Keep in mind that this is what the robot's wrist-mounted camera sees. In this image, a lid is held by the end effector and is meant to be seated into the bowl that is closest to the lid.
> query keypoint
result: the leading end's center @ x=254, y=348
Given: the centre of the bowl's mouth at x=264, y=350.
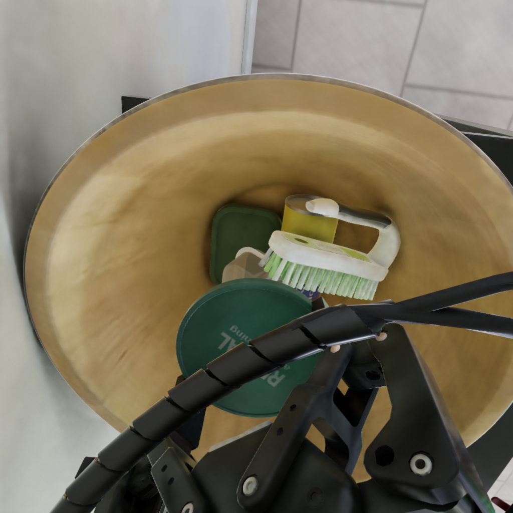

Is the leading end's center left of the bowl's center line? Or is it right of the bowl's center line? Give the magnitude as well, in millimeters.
left, 5.8 mm
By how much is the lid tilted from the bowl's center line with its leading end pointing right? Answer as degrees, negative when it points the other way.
-1.7
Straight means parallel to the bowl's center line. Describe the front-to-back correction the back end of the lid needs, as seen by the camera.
Leaning away from the camera
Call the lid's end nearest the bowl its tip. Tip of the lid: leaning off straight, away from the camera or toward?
Away
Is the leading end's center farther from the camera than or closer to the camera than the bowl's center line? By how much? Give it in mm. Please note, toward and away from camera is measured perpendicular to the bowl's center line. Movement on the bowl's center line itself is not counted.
closer, 18.7 mm
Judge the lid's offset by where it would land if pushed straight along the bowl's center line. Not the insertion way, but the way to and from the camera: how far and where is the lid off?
18.7 mm too close to the camera
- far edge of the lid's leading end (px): x=245, y=407
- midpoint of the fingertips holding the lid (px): x=257, y=336
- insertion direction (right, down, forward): [0.12, -0.45, 0.89]
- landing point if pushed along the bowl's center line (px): x=258, y=326
